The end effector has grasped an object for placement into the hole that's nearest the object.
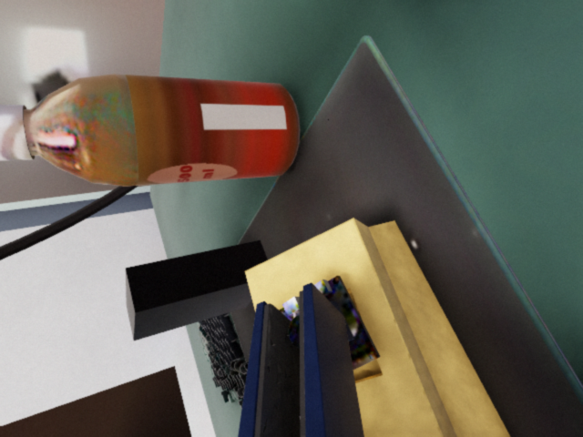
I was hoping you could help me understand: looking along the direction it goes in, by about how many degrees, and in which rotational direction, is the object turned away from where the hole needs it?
7° counterclockwise
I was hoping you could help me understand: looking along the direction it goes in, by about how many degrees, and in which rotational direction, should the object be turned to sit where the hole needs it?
7° clockwise
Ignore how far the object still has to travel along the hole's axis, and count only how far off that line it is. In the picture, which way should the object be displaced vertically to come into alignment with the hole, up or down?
Down
